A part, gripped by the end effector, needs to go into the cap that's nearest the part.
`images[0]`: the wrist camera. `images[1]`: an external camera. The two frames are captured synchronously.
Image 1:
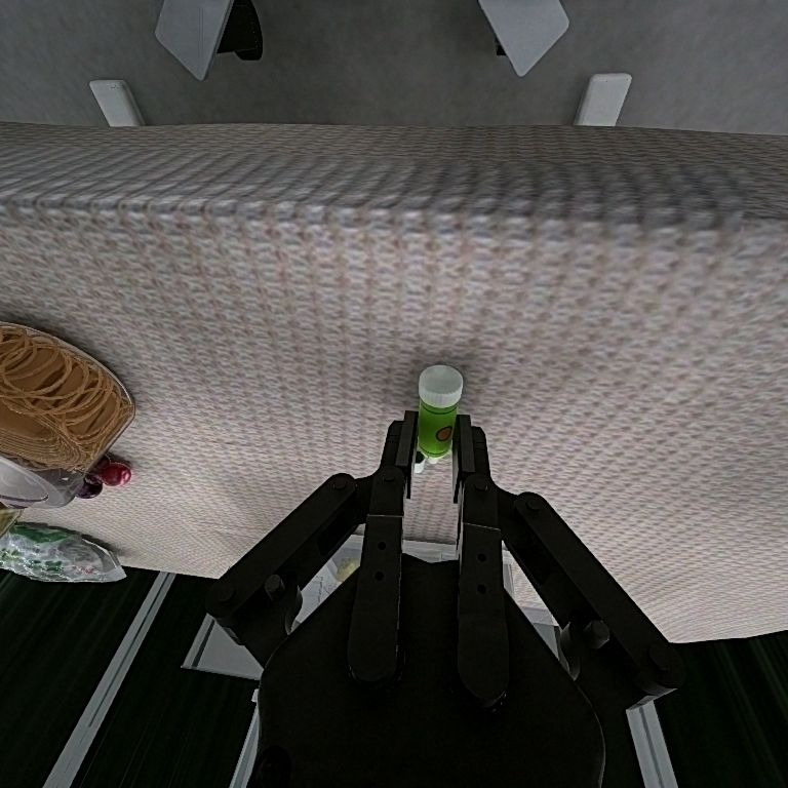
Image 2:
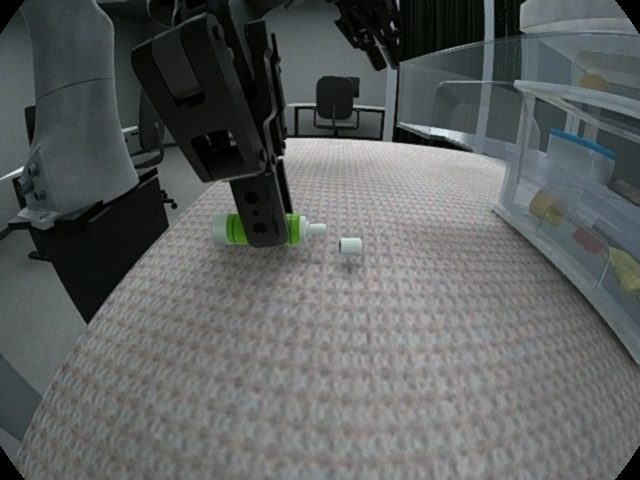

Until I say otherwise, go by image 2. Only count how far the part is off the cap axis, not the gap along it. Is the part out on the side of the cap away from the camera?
Yes
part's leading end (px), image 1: [432, 459]
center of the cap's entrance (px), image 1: [416, 457]
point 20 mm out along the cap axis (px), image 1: [417, 437]
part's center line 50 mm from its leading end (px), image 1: [438, 400]
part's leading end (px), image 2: [325, 229]
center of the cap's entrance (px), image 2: [340, 246]
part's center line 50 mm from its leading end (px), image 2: [238, 228]
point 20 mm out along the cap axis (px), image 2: [303, 246]
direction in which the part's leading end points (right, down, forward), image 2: [1.00, 0.01, 0.01]
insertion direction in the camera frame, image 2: [1.00, 0.01, 0.02]
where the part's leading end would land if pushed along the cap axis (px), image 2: [339, 229]
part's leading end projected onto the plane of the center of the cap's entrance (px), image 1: [432, 466]
